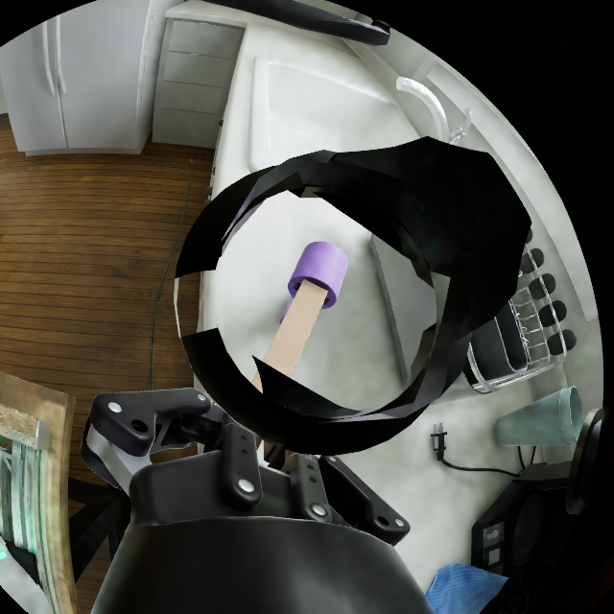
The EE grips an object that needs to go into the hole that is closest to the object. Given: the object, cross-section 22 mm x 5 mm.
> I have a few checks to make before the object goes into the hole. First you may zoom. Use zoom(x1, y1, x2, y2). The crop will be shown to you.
zoom(250, 260, 380, 390)
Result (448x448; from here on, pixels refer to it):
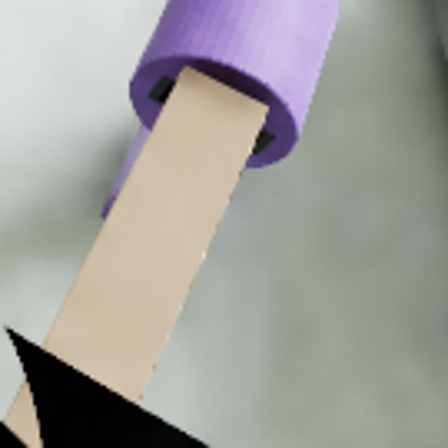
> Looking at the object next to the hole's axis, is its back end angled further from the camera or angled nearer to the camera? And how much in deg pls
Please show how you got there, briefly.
If it were straight, the object would be seen about 54° from end-on
It's seen about 54° from end-on
Its back end leans 54 - 54 = 0°
So: 0°
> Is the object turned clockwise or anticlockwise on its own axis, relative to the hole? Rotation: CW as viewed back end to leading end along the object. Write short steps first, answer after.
Across its leading end, its midline runs from (182, 71) to (266, 112)
Matched to the hole, that would run from (184, 67) to (263, 115)
So it's rolled about 9° anticlockwise
So: anticlockwise
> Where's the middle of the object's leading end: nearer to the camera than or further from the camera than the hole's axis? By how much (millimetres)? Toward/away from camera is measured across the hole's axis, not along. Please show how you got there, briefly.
Leading end at (224, 91), hole at (211, 116)
Gap along the axis ≈ 1.9 mm
Pushed straight in, it lands at (226, 85)
Its miss has a component of 34.3 px nearer to the camera
Scale that way ≈ 2.4 px/mm
Offset = 34.3 / 2.4 = 14.3 mm
So: 14.3 mm nearer
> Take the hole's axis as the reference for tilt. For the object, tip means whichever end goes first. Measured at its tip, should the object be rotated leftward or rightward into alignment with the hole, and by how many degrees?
Leftward, 3°
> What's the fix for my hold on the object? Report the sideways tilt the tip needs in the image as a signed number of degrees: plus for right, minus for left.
-3°
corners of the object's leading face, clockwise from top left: (184, 65), (270, 106), (263, 117), (179, 76)
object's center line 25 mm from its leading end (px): (185, 173)
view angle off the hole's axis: 55°
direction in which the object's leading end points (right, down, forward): [0.36, -0.77, 0.53]
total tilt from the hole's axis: 3°
